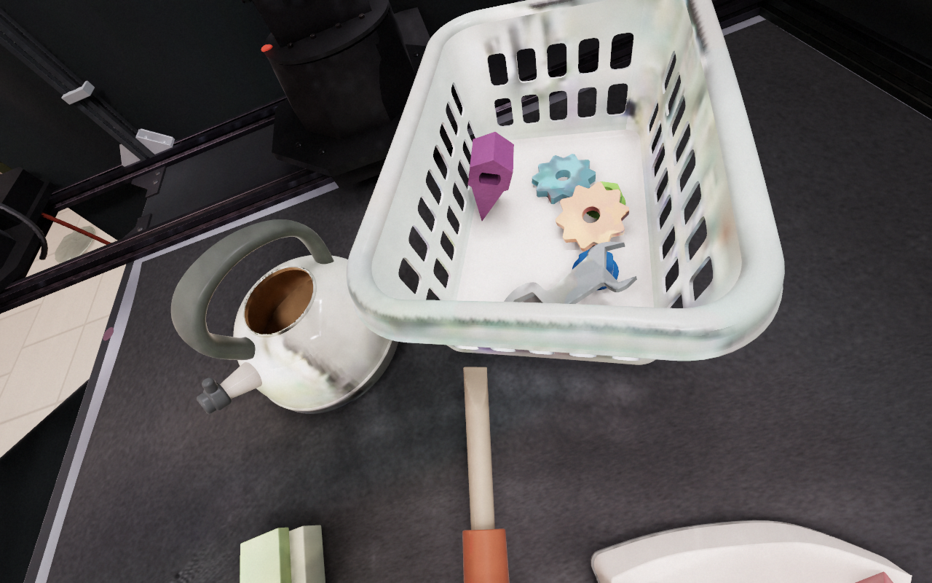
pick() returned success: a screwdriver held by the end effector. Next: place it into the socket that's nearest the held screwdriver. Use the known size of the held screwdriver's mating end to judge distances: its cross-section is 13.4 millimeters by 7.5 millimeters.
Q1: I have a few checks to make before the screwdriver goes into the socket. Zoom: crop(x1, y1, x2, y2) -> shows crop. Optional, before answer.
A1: crop(250, 110, 720, 580)
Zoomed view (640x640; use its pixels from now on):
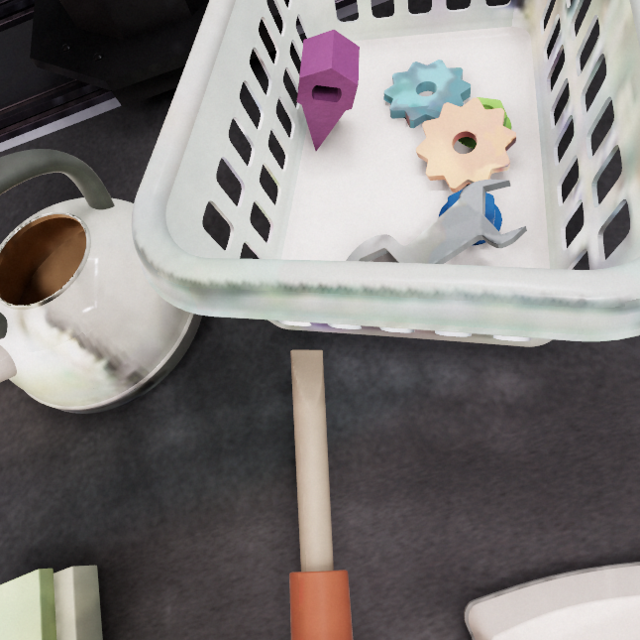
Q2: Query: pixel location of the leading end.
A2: (306,350)
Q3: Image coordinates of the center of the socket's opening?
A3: (326,93)
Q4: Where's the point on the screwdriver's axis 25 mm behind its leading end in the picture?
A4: (309,411)
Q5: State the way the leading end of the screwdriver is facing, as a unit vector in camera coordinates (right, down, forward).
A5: [-0.03, -0.85, 0.53]
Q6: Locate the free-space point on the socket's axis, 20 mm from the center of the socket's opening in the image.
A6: (324,120)
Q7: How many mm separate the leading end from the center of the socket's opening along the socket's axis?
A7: 149.7 mm
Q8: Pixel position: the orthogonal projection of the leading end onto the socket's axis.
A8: (307,352)
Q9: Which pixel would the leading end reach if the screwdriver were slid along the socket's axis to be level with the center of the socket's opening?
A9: (326,91)
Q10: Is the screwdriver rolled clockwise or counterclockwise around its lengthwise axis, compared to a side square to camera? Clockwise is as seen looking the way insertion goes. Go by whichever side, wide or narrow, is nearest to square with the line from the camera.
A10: Clockwise
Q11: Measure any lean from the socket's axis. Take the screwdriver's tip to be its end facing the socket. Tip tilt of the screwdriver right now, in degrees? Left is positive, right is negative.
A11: +7°
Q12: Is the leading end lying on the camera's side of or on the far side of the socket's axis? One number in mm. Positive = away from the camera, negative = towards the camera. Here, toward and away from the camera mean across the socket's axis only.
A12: -2.0
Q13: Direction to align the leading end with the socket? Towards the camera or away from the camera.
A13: Away
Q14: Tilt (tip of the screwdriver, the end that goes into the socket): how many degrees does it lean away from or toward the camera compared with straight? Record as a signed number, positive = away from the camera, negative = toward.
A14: 3°
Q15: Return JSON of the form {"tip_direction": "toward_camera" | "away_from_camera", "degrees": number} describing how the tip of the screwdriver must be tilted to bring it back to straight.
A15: {"tip_direction": "toward_camera", "degrees": 3}
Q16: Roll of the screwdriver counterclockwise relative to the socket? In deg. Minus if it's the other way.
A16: -2
